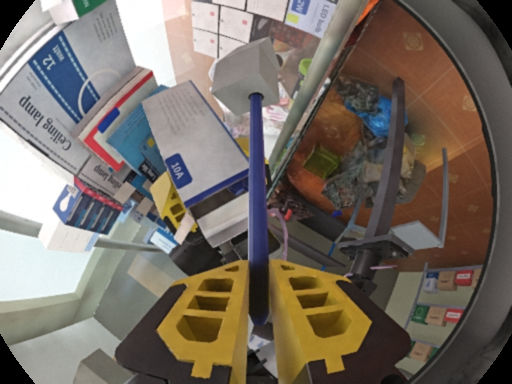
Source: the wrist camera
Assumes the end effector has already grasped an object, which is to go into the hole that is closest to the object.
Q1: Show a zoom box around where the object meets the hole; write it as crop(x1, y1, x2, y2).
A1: crop(200, 70, 300, 170)
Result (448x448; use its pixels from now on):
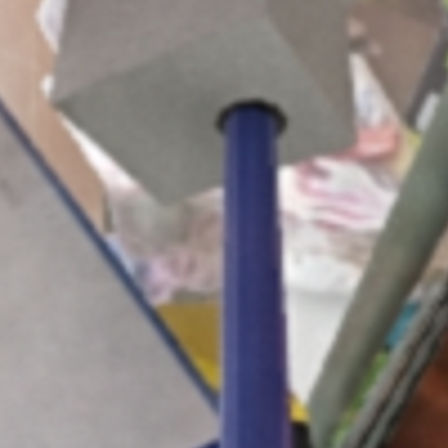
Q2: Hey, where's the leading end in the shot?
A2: [250, 125]
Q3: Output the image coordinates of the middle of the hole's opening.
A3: [251, 122]
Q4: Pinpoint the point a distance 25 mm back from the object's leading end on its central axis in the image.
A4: [252, 245]
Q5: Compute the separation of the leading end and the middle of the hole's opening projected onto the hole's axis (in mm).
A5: 0.8
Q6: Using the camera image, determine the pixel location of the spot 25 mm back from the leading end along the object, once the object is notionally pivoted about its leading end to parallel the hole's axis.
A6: [249, 255]
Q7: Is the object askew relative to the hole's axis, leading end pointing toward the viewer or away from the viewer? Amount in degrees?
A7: 6° away
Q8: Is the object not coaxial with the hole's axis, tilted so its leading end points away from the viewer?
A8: Yes
